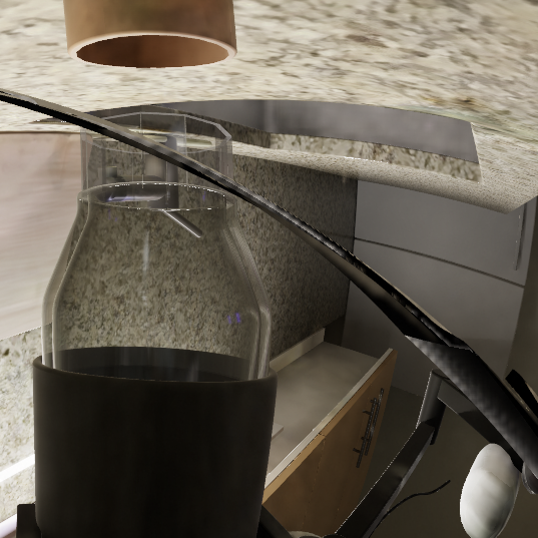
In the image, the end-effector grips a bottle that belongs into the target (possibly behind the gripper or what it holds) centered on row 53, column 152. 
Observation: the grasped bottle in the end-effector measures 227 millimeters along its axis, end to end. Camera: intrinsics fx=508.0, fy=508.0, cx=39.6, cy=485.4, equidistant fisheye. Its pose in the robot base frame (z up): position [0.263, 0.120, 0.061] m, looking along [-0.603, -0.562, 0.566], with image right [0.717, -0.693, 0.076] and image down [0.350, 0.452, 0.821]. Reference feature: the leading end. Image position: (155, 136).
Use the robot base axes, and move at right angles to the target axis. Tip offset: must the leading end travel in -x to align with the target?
Yes
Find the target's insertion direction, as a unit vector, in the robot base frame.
[0.00, 0.00, -1.00]
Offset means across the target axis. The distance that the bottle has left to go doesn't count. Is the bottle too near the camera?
Yes
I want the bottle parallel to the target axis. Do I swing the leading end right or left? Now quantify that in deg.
Left, 1°
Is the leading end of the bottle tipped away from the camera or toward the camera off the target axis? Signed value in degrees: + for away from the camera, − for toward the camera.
13
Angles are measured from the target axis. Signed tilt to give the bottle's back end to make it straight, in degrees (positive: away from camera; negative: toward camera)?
+13°
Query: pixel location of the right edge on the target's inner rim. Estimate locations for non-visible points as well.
(229, 55)
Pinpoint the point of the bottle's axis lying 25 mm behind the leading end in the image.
(157, 222)
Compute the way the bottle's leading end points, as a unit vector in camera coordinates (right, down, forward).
[-0.02, -0.93, -0.38]
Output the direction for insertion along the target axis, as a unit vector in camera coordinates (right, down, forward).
[-0.08, -0.82, -0.57]
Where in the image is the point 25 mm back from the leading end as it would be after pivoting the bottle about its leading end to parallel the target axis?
(158, 223)
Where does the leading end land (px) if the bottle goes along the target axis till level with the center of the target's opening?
(149, 47)
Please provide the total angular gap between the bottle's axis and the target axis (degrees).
13°
